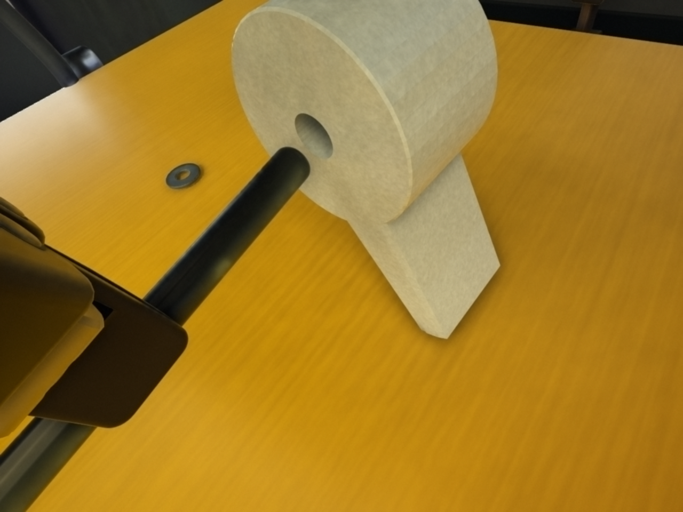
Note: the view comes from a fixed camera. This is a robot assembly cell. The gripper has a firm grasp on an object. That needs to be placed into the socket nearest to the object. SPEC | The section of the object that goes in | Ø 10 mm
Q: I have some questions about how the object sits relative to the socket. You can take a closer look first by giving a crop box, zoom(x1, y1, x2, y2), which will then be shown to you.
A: zoom(190, 100, 390, 300)
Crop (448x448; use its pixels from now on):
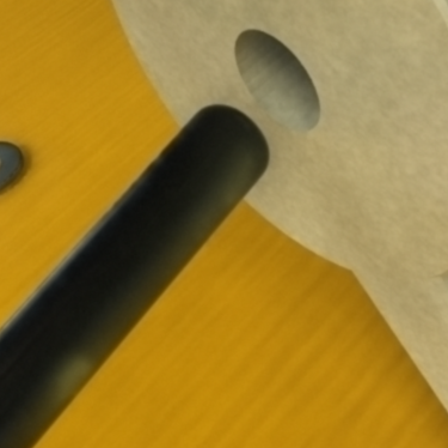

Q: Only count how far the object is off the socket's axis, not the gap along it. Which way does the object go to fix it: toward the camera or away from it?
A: Toward the camera, 2.5 mm.

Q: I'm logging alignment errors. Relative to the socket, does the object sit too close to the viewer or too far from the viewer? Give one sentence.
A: It sits too far from the viewer.
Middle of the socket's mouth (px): [276, 82]
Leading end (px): [244, 127]
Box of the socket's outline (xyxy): [234, 29, 320, 132]
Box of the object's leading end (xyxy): [212, 95, 277, 157]
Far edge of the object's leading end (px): [231, 138]
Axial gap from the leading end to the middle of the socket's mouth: 5.5 mm
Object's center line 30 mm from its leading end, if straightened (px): [40, 298]
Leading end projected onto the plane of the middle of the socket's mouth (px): [277, 100]
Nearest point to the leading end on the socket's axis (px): [243, 109]
